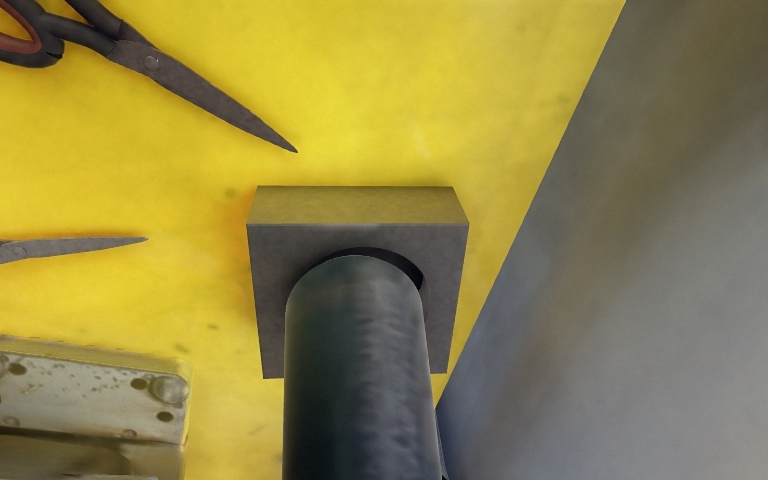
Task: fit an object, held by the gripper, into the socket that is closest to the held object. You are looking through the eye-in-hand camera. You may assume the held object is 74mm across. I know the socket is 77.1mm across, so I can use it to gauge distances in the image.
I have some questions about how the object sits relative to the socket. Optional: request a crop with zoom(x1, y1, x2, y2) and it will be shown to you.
zoom(150, 90, 540, 480)
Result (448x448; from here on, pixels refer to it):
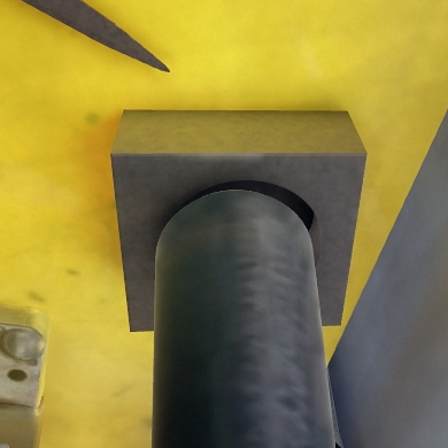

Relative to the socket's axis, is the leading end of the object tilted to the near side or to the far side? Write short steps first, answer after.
Leading end at (234, 254)
50 mm back along its center line: (238, 324)
If it were straight, that would be at (239, 333)
The difference has a component of 8.2 px to the near side
At about 1.78 px/mm, that's 8.2 / 1.78 = 4.6 mm
Its rear end leans asin(4.6 / 50) = 5° that way, so its leading end points to the far side
So: far side

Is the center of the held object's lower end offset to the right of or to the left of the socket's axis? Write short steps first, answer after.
Leading end at (234, 254), socket at (244, 247)
Gap along the axis ≈ 4.9 mm
Pushed straight in, it lands at (234, 247)
Its miss has a component of 9.5 px left
Scale that way ≈ 2.07 px/mm
Offset = 9.5 / 2.07 = 4.6 mm
So: left

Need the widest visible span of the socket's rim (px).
159

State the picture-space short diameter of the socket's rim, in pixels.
125

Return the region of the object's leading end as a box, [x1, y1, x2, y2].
[160, 188, 307, 312]

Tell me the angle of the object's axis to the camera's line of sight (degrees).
34

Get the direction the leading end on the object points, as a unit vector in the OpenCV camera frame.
[-0.08, -0.44, 0.90]
